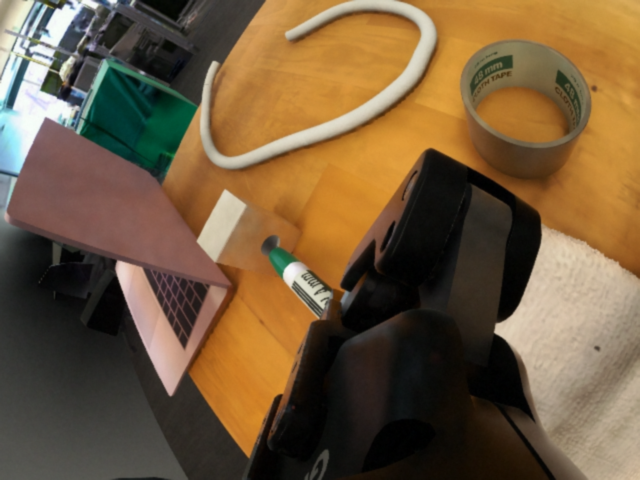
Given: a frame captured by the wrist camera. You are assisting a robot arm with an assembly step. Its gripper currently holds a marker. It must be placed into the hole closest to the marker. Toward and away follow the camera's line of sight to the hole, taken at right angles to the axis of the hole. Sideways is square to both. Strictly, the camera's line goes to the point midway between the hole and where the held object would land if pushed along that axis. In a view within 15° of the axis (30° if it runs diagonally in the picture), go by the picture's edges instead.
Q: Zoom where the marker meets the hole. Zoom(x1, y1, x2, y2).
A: zoom(240, 190, 380, 330)
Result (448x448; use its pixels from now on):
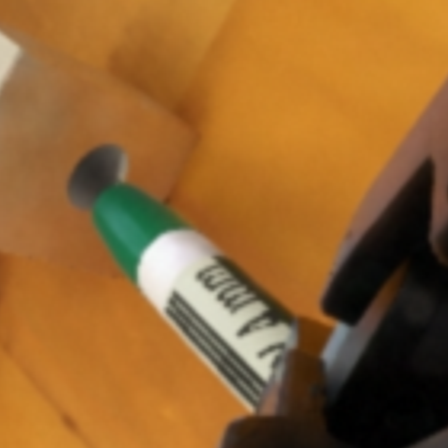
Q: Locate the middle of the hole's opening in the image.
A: [98, 177]
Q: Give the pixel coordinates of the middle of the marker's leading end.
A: [117, 208]
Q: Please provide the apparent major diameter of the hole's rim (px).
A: 76
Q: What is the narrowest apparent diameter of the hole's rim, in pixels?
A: 49
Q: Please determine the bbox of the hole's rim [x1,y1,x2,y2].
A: [67, 144, 128, 210]
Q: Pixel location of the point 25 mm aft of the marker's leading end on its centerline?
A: [158, 252]
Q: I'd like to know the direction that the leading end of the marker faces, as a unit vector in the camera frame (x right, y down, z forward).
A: [-0.47, -0.33, 0.82]
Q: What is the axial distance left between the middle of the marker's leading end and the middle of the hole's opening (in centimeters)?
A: 1.20
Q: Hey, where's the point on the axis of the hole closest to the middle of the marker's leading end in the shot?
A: [128, 202]
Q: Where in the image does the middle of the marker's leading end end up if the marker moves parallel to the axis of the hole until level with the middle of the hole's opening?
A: [87, 183]
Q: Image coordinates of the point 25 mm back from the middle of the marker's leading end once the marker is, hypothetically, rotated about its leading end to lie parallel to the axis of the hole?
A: [186, 265]
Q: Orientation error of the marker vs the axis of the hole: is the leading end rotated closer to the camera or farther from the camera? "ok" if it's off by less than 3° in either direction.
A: farther
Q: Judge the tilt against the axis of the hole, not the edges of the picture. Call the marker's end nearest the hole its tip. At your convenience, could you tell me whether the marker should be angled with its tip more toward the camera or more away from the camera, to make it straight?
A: Toward
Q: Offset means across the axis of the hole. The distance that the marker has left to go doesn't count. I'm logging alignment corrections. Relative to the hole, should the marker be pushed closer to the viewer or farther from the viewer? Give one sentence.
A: It should be pushed farther from the viewer.
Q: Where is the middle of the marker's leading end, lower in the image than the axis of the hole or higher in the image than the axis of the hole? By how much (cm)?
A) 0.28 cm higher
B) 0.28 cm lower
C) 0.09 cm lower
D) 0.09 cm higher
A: B
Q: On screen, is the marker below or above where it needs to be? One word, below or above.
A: below
